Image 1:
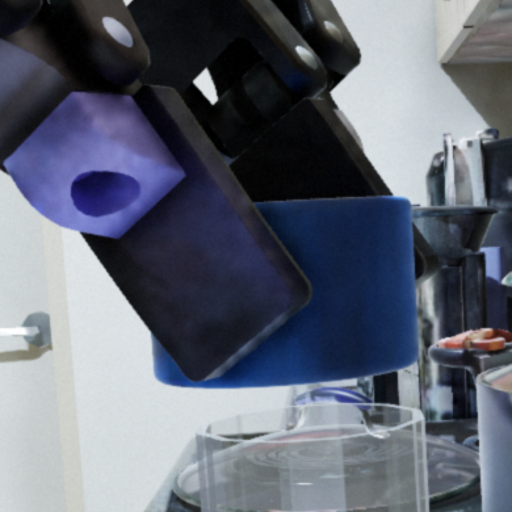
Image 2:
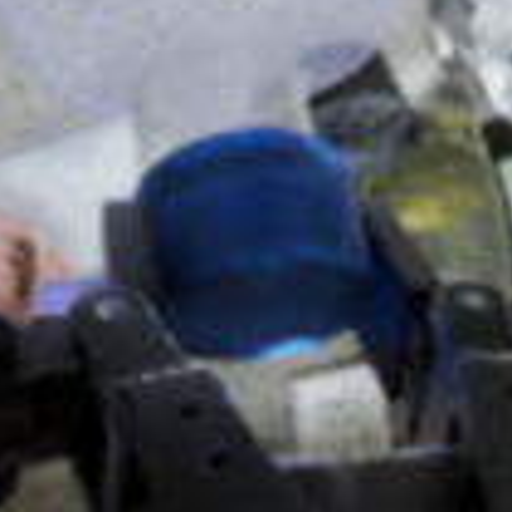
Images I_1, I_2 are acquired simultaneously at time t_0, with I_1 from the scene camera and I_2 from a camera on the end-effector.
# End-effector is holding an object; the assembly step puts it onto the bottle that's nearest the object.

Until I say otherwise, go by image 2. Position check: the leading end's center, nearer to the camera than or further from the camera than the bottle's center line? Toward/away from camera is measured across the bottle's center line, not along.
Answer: Nearer
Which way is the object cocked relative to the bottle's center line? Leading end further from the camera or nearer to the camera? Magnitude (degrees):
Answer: 0°
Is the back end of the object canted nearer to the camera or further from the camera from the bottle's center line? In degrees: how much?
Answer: 0°
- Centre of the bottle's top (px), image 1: [310, 421]
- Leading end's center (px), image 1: [288, 372]
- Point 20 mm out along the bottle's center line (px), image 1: [302, 294]
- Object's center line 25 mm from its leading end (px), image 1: [278, 214]
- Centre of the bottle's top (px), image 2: [226, 168]
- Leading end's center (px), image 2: [240, 190]
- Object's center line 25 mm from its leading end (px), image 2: [257, 311]
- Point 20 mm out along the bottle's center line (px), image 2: [238, 259]
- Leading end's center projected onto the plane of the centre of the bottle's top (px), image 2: [236, 156]
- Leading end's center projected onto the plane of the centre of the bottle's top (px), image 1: [291, 419]
